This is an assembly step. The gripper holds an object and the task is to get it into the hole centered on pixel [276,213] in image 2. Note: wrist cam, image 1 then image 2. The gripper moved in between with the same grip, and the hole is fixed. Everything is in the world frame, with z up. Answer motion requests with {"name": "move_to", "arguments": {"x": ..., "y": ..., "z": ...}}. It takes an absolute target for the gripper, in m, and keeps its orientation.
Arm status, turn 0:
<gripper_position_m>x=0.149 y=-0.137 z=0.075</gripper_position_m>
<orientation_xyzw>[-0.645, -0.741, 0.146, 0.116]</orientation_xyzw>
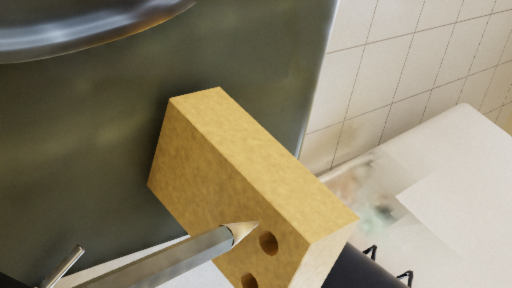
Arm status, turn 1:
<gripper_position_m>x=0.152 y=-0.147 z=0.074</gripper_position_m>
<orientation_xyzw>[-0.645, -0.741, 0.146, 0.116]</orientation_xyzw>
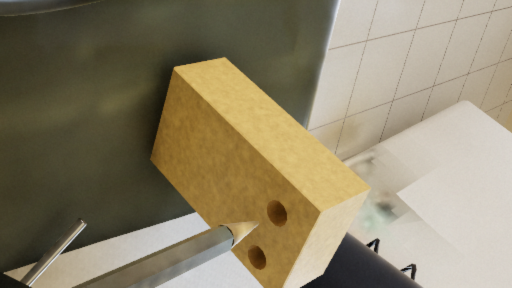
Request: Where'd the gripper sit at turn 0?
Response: x=0.149 y=-0.137 z=0.075
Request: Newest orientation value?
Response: [-0.645, -0.741, 0.146, 0.116]
